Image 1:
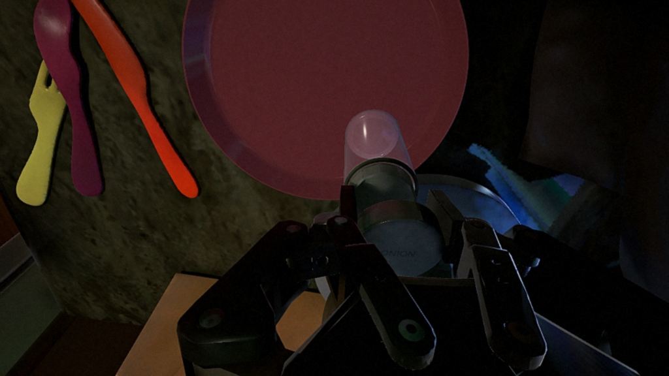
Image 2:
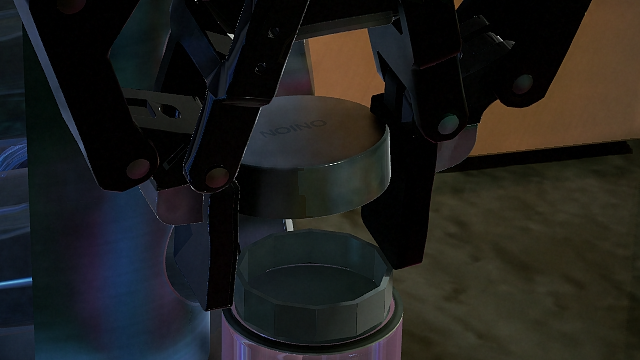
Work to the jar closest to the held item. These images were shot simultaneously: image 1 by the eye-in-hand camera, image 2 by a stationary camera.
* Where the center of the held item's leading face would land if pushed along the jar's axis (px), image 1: [388, 204]
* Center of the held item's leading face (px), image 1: [393, 232]
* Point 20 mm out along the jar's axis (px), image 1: [385, 225]
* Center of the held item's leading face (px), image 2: [296, 180]
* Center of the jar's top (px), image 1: [382, 201]
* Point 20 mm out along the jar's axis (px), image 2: [315, 192]
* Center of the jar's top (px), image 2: [313, 267]
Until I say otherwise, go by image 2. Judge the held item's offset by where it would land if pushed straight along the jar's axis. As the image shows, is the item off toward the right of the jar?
No
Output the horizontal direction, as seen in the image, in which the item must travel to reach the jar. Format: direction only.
right
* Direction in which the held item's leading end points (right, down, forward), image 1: [0.01, -0.63, 0.78]
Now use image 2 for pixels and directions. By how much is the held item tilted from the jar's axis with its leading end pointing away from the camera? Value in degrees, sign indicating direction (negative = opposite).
-4
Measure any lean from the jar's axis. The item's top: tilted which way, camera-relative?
Away from the camera.
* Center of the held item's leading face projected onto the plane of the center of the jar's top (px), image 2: [295, 266]
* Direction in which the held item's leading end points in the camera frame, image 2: [0.04, 0.91, 0.41]
